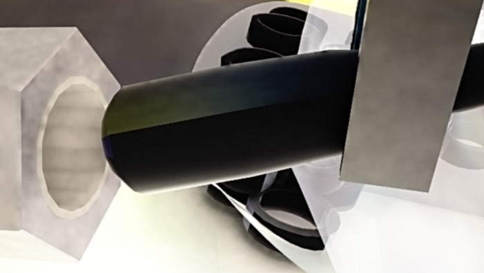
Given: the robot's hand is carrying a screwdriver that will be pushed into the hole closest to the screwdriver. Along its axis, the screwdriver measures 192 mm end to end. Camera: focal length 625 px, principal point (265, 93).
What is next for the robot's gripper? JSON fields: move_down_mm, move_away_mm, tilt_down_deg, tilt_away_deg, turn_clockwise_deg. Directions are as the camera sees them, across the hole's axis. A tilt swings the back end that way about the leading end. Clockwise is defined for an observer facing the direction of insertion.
{"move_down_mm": 1.5, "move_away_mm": 4.6, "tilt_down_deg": 11, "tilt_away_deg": 7, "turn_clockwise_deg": 0}
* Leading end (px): (124, 141)
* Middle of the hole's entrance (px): (78, 146)
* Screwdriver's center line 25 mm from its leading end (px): (222, 122)
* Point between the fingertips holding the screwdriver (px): (382, 124)
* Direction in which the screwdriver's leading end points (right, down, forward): [-0.94, 0.19, 0.29]
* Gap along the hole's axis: 13.9 mm
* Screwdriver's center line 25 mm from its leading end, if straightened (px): (227, 144)
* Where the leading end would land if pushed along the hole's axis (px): (70, 139)
